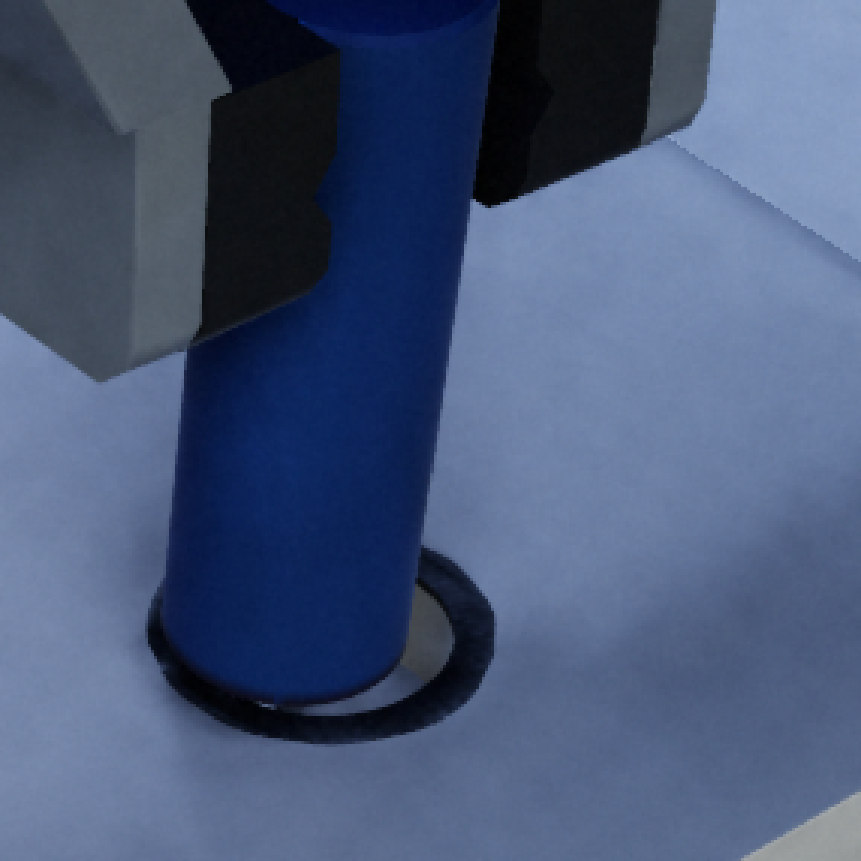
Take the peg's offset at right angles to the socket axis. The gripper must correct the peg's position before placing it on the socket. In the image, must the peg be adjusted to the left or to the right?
To the right
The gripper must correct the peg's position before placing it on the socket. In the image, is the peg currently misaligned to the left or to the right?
To the left
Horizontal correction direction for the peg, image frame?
right
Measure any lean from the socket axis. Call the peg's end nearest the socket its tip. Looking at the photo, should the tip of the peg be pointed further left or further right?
It should be pointed further right.
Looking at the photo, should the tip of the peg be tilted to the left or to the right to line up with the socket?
To the right.
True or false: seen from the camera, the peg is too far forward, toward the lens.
True
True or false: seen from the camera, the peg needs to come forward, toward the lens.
False
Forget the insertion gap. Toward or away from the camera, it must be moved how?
Away from the camera
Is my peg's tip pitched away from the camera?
Yes.
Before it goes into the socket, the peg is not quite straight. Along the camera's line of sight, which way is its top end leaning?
Toward the camera
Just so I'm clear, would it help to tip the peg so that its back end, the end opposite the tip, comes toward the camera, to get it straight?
No
